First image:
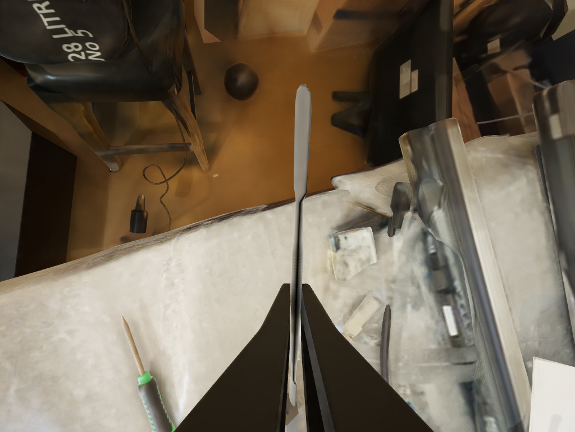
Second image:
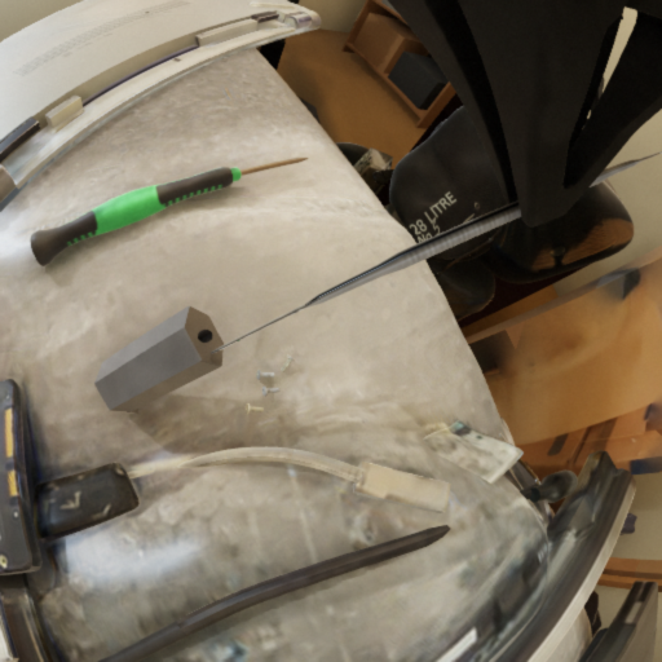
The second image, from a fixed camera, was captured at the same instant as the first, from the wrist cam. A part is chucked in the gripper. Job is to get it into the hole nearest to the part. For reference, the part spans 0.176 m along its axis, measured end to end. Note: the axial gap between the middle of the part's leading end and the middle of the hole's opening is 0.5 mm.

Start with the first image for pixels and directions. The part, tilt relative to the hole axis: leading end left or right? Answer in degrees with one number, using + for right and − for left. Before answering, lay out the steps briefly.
Leading end at [292, 404]
50 mm back along its center line: [293, 360]
If it were straight, that would be at [292, 360]
The difference has a component of 0.9 px right
At about 1.95 px/mm, that's 0.9 / 1.95 = 0.5 mm
Its tail end leans asin(0.5 / 50) = 1° that way, so its leading end points left
So: -1
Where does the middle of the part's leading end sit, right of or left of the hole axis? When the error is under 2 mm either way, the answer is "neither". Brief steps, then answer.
Leading end at [292, 404], hole at [284, 407]
Gap along the axis ≈ 0.5 mm
Pushed straight in, it lands at [292, 404]
Its miss has a component of 8.3 px right
Scale that way ≈ 1.62 px/mm
Offset = 8.3 / 1.62 = 5.1 mm
So: right
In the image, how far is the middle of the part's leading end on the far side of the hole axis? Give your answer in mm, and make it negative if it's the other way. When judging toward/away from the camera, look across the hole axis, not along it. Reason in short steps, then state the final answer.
The first image: leading end at [292, 404], hole at [284, 407]
The second image: leading end at [212, 352], hole at [205, 335]
Let g be the gap along the axis, d the offset away from the first image's camera, and s the offset to the right in the first image
s ≈ 5.1 mm
In the first image it looks 1.1 mm out along the axis: 0.36 g + 0.93 d - 0.03 s = 1.1
In the second image it looks -0.6 mm out along the axis: 0.89 g + 0.36 d - 0.29 s = -0.6
Solving: g = 0.5 mm, d = 1.1 mm
So: 1.1
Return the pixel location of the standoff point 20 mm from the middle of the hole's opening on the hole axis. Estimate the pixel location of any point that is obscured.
[283, 391]
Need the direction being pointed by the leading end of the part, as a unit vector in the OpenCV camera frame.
[0.00, 0.84, 0.54]
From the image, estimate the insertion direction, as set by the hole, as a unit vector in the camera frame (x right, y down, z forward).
[0.00, 0.84, 0.54]
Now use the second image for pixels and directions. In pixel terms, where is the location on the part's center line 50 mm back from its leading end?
[386, 267]
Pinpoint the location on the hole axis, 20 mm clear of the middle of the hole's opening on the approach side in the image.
[267, 302]
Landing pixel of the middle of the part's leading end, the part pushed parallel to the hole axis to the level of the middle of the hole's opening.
[210, 353]
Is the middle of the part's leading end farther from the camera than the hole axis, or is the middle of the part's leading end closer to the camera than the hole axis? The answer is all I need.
closer
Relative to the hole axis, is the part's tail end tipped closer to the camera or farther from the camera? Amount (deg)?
0°
